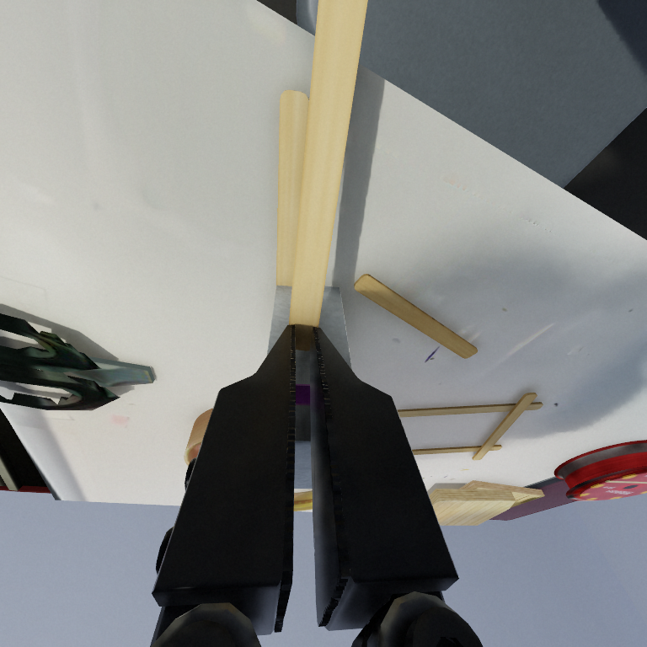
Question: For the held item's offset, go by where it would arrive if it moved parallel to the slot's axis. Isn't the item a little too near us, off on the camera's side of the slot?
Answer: No
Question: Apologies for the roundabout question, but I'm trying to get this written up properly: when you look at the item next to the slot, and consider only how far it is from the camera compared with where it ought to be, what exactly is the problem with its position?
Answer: It's too far from the camera
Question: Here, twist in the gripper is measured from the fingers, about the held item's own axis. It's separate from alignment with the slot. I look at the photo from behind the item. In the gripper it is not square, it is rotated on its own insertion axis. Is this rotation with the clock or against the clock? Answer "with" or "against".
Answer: with
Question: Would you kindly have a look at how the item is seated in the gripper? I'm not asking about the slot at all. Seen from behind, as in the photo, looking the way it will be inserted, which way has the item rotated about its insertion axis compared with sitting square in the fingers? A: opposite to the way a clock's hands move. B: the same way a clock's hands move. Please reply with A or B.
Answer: B
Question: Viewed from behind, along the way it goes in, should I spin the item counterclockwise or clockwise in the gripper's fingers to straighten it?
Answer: counterclockwise
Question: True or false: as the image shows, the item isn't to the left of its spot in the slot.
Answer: False
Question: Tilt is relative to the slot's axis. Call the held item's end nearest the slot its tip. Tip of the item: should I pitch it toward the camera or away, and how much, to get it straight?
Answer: Away, 14°
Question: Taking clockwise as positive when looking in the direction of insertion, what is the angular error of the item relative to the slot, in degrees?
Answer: 7°
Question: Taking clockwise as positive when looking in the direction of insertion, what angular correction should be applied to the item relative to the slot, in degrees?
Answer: -7°
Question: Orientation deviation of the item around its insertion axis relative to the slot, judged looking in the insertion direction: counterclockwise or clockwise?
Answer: clockwise
